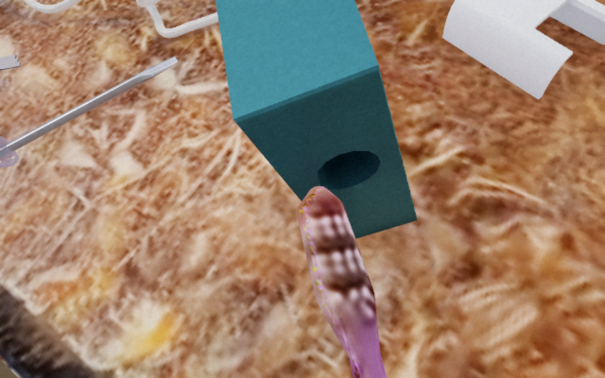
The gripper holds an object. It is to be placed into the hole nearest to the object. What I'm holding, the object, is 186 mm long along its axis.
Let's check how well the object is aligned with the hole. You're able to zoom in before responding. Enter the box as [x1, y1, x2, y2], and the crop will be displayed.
[130, 58, 450, 378]
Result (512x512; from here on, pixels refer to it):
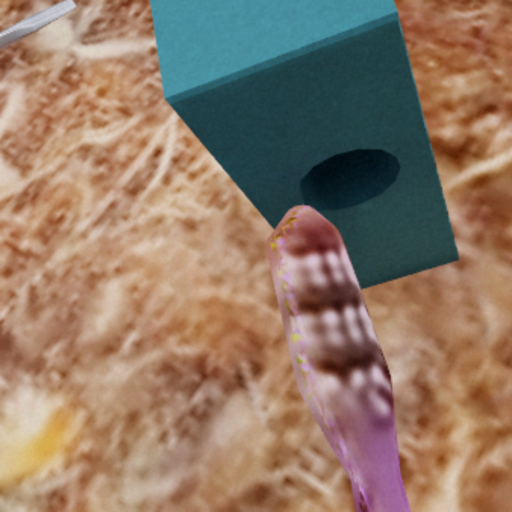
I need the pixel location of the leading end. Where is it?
(297, 216)
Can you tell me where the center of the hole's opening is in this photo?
(347, 181)
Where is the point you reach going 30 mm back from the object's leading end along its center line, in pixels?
(346, 409)
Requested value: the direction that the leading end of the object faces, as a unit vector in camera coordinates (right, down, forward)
[-0.20, -0.86, 0.46]
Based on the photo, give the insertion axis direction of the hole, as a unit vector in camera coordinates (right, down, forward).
[-0.19, -0.86, 0.47]
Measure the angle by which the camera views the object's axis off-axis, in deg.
63°
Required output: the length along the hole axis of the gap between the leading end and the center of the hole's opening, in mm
8.3 mm
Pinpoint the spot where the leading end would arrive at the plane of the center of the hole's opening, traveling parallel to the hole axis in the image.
(287, 171)
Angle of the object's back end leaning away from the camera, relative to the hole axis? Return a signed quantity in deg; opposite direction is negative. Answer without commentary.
0
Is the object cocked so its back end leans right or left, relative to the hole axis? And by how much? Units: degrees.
Right, 1°
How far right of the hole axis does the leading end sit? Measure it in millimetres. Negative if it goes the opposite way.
-9.1
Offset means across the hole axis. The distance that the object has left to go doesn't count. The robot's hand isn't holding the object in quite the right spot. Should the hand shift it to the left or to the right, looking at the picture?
It should shift it to the right.
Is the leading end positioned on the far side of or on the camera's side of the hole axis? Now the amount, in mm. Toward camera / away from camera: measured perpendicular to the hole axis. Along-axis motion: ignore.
Camera's side, 8.2 mm
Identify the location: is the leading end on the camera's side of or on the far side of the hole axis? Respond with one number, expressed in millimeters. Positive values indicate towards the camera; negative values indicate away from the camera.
+8.2
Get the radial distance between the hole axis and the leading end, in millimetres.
12.3 mm
